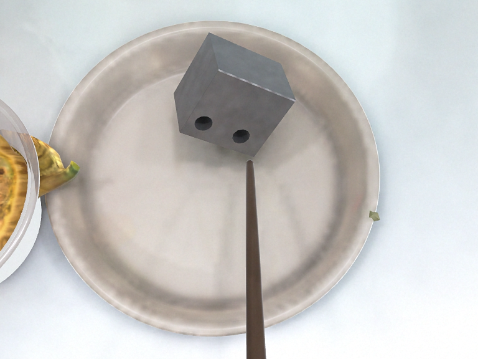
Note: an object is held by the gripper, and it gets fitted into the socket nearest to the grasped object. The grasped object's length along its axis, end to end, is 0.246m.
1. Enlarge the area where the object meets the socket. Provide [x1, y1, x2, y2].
[190, 100, 310, 220]
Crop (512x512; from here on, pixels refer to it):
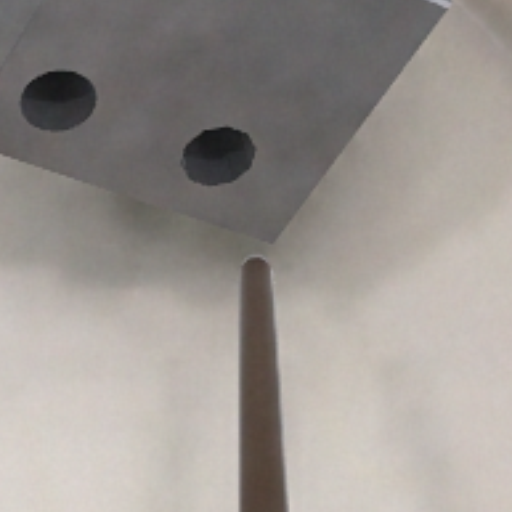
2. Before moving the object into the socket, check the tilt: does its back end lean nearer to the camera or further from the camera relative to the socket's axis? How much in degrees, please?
12 degrees nearer
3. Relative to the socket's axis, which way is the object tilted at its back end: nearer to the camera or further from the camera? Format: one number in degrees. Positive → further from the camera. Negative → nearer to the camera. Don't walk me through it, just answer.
-12
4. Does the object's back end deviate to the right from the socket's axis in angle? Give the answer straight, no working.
no
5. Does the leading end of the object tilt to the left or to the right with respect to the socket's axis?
right
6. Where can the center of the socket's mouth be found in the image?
(218,156)
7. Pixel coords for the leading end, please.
(255,264)
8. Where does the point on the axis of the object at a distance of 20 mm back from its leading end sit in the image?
(258,360)
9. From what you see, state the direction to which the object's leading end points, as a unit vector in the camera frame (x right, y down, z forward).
[0.00, -0.56, 0.83]
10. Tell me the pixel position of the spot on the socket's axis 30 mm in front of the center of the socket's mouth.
(262,319)
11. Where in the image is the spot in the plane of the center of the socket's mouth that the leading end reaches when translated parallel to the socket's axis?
(222,145)
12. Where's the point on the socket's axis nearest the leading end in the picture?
(250,275)
